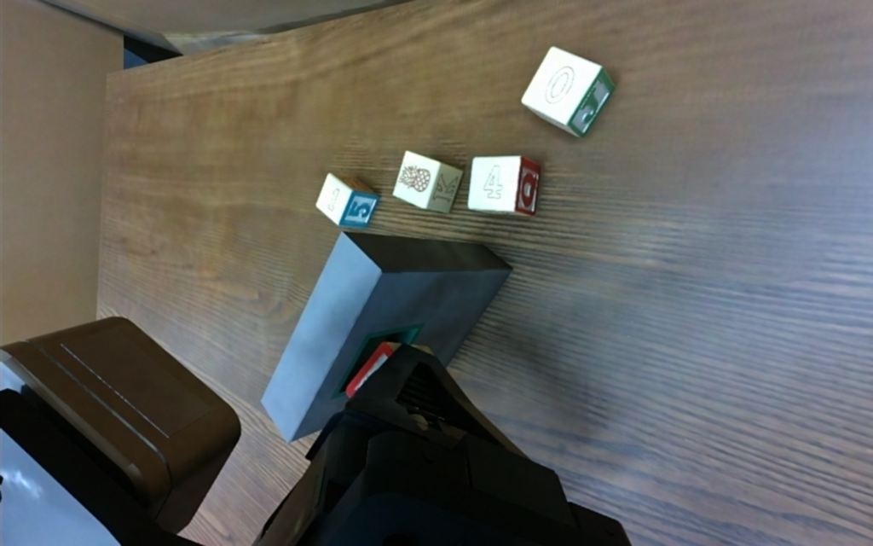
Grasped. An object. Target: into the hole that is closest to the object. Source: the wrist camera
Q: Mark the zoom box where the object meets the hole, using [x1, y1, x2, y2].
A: [280, 250, 460, 430]
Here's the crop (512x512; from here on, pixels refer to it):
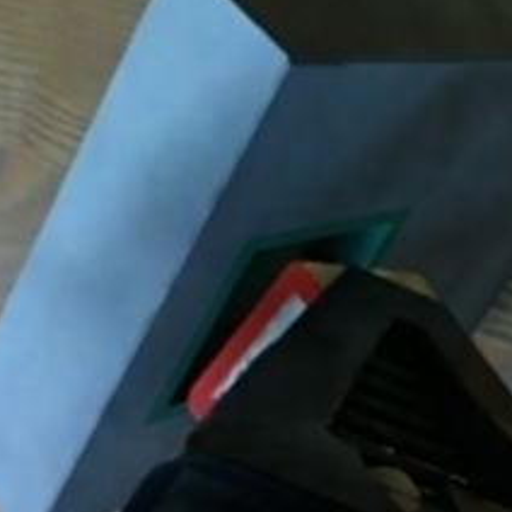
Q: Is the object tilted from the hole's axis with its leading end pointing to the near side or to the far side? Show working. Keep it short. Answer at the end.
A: If it were straight, the object would be seen about 67° from end-on
It's seen about 62° from end-on
Its back end leans 67 - 62 = 5° to the near side, so its leading end points to the far side
So: far side
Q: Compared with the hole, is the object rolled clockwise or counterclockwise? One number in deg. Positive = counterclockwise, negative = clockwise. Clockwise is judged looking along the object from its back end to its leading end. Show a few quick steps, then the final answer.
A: Across its leading end, its midline runs from (253, 395) to (359, 262)
Matched to the hole, that would run from (265, 394) to (348, 262)
So it's rolled about 10° clockwise
So: -10
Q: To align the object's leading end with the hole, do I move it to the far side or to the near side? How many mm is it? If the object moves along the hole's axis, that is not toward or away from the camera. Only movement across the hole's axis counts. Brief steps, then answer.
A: Leading end at (305, 330), hole at (284, 311)
Gap along the axis ≈ 12.1 mm
Pushed straight in, it lands at (260, 278)
Its miss has a component of 40.9 px to the near side
Scale that way ≈ 2.49 px/mm
Offset = 40.9 / 2.49 = 16.4 mm
So: far side, 16.4 mm
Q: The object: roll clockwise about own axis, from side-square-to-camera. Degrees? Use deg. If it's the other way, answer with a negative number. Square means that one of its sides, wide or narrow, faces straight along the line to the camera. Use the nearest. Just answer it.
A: -31
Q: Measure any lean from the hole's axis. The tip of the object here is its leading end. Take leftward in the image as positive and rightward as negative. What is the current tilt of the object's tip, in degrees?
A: -6°
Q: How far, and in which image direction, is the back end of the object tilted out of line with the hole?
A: 6° to the left
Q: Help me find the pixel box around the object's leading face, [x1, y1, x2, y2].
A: [182, 254, 416, 397]
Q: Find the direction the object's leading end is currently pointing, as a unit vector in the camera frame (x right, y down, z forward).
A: [-0.57, -0.61, 0.56]
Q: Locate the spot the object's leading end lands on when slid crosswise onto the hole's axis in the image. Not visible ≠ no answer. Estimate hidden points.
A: (327, 360)
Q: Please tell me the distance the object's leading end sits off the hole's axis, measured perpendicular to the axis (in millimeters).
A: 16.5 mm
